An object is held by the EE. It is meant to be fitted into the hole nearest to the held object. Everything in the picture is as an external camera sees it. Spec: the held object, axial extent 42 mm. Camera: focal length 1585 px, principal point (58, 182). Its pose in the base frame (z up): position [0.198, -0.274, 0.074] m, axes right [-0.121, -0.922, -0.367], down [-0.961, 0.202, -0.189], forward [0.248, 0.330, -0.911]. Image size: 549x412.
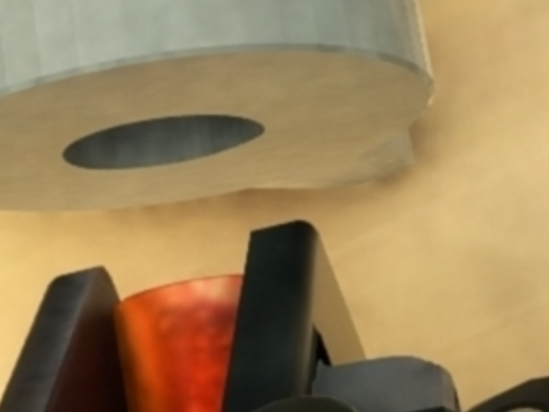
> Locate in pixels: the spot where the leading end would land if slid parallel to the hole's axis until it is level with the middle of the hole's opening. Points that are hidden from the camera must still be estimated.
(176, 109)
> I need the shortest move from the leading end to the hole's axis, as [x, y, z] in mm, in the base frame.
[0.0, 5.5, -12.2]
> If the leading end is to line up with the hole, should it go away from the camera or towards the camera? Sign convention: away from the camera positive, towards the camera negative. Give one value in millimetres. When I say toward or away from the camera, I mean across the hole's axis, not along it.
13.2
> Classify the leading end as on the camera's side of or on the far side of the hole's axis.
camera's side
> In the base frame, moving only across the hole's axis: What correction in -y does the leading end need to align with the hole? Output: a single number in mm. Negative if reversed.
-5.5
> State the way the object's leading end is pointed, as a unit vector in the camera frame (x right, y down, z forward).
[-0.14, -0.96, 0.26]
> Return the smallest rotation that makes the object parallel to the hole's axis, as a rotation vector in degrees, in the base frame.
[0, 0, -1]
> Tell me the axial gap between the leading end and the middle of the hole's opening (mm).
20.8 mm
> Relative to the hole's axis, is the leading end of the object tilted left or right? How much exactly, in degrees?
left, 1°
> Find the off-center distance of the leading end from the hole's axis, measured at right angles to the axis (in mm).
13.3 mm
